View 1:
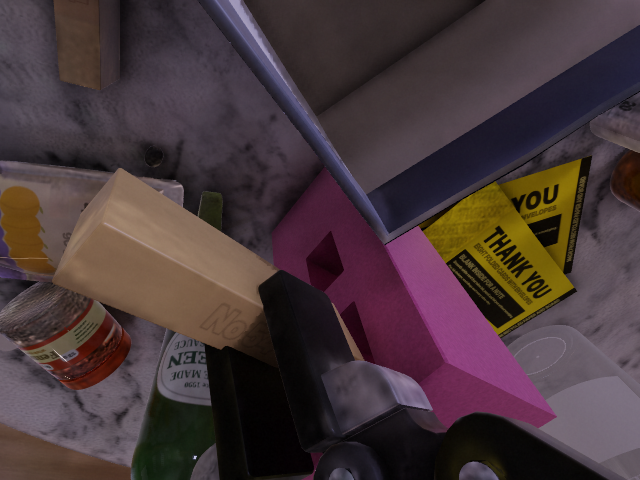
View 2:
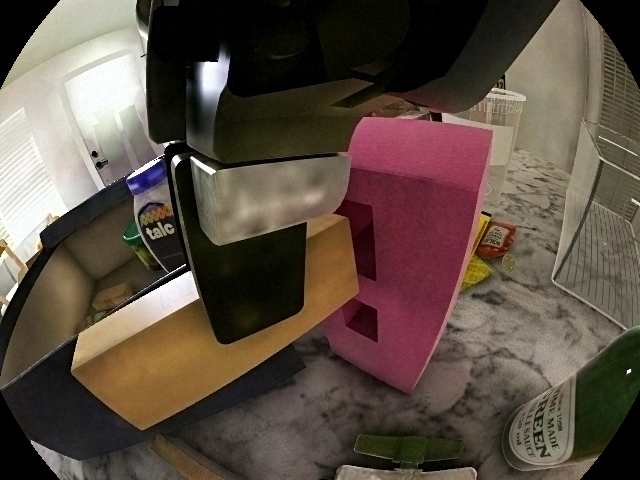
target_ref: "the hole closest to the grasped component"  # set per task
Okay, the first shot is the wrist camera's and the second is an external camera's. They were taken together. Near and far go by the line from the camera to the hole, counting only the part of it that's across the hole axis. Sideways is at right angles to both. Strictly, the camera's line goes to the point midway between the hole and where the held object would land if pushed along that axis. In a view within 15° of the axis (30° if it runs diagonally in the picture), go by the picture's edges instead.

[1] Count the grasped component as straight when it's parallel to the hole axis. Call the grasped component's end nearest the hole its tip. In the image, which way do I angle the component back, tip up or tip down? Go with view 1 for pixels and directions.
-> Tip up

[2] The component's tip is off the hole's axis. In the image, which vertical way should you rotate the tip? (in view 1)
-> Up

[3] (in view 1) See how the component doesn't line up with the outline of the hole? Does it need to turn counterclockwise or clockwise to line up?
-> clockwise

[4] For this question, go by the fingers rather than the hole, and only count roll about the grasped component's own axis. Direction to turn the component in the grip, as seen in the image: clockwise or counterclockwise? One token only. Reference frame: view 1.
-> clockwise

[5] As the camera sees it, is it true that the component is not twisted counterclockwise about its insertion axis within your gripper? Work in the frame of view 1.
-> No

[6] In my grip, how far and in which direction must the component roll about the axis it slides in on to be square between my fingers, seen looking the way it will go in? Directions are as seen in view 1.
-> 9° clockwise

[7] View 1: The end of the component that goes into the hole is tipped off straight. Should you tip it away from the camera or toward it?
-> toward

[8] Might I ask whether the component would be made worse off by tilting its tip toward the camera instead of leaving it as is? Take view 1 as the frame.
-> No
